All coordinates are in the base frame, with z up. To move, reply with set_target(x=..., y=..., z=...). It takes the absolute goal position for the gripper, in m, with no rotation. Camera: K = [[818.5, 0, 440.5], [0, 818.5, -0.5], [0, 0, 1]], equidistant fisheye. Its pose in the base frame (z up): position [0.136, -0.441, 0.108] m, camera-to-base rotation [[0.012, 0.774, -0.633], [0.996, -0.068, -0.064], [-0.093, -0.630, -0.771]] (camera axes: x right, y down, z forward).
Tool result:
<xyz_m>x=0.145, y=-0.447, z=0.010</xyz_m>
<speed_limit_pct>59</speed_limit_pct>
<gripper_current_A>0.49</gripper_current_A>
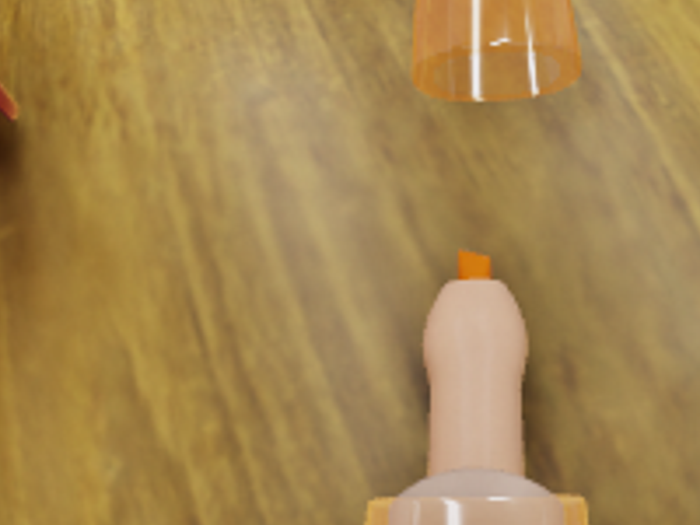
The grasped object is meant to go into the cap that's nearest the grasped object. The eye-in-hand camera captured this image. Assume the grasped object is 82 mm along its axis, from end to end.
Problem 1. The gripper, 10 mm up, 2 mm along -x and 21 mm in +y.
set_target(x=0.143, y=-0.426, z=0.020)
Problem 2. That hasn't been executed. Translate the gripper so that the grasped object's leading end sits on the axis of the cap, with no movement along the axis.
set_target(x=0.145, y=-0.443, z=0.012)
